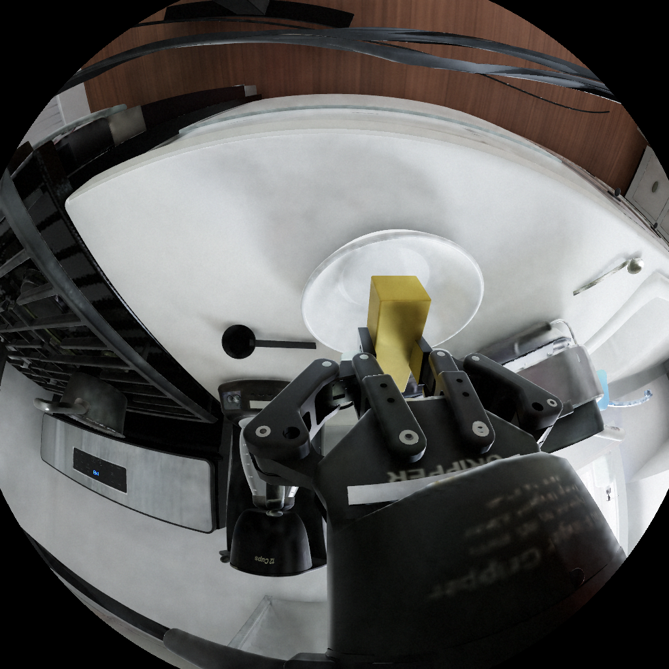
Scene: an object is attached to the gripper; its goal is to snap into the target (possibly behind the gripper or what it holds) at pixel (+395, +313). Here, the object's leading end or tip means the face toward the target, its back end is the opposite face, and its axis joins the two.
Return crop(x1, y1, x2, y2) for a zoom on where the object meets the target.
crop(230, 140, 590, 500)
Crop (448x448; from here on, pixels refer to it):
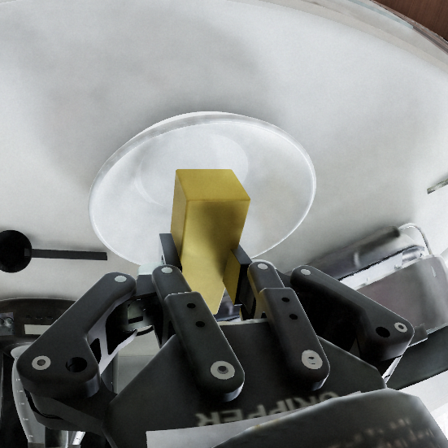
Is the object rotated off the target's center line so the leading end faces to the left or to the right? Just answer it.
left
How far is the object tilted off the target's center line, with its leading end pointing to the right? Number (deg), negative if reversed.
-4.0
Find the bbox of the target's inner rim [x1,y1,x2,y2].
[94, 123, 308, 269]
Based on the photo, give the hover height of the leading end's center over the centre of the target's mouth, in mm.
11
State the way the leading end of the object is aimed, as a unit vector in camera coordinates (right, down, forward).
[-0.02, -0.67, 0.74]
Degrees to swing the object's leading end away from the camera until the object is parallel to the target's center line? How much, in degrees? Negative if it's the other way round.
-13.1
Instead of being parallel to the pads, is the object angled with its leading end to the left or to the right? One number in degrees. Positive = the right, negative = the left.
-0.7
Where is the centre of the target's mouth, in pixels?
[205, 215]
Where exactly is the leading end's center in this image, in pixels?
[194, 233]
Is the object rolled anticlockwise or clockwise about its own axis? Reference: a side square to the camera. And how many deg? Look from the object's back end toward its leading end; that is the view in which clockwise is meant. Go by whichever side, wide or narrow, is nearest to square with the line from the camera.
18.3 degrees clockwise
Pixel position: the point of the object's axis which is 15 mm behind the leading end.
[199, 252]
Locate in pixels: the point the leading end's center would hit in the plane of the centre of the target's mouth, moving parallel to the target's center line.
[192, 217]
